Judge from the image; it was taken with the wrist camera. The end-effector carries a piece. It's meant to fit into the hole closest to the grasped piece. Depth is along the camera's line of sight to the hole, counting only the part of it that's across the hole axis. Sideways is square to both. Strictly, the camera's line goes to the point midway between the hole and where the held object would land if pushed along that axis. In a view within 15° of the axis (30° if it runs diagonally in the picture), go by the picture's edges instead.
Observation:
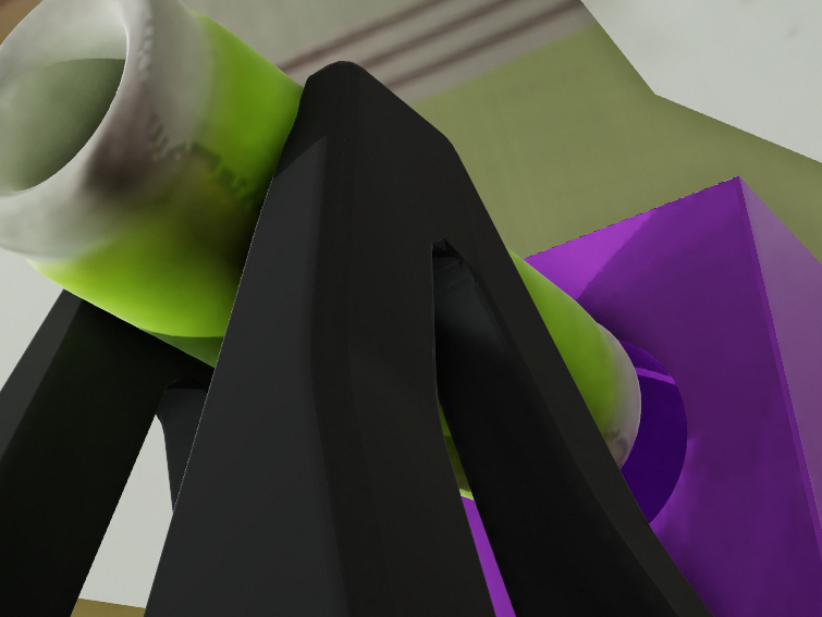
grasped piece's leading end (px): [549, 418]
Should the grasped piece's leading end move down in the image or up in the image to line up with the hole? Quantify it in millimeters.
0 mm
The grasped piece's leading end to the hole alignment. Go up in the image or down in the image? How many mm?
0 mm
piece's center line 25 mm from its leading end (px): [401, 323]
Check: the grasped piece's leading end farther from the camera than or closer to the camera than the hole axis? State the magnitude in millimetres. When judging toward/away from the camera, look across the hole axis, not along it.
3 mm farther
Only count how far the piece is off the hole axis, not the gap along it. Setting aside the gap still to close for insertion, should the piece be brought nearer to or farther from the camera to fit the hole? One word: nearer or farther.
nearer
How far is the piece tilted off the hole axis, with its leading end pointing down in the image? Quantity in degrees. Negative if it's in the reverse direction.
0.3
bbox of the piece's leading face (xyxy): [461, 321, 645, 522]
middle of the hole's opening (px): [580, 443]
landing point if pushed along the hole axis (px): [564, 428]
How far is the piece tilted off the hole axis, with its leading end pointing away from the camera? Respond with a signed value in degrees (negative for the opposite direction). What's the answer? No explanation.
-0.3
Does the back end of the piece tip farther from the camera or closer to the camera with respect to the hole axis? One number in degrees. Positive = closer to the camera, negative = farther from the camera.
-0.3
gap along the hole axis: 3 mm
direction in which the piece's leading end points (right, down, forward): [0.61, 0.43, 0.66]
